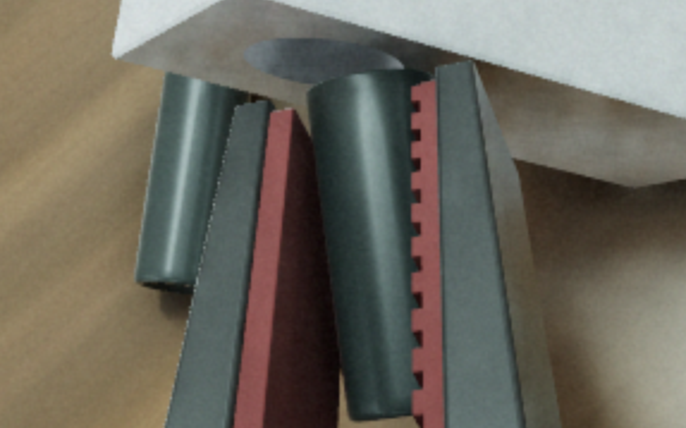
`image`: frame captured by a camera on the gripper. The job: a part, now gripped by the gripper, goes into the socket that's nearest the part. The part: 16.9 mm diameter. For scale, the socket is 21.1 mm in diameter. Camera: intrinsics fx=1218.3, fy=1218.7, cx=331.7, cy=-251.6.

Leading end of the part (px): [369, 84]

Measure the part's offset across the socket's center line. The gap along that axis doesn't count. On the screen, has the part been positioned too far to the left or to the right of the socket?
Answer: It has been positioned too far to the right.

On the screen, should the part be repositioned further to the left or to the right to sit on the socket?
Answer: It should be repositioned further to the left.
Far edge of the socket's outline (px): [323, 85]

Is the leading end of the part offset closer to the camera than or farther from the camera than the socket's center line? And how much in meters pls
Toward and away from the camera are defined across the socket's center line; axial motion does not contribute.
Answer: 0.0006 m closer

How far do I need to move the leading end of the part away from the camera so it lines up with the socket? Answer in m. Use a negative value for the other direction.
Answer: 0.0006

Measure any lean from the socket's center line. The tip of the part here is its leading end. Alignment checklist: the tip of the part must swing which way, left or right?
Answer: right
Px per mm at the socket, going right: 7.6
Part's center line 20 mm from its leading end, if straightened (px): [357, 249]
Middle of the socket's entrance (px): [323, 63]
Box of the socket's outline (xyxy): [243, 37, 403, 87]

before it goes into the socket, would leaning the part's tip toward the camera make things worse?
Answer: yes

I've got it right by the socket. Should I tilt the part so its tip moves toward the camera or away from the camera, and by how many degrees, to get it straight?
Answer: Tip away from the camera, 2°
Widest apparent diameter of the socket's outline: 161 px
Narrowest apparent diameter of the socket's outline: 47 px
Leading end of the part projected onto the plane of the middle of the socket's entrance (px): [371, 66]
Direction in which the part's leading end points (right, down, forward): [-0.12, -0.87, 0.47]
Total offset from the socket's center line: 0.0062 m
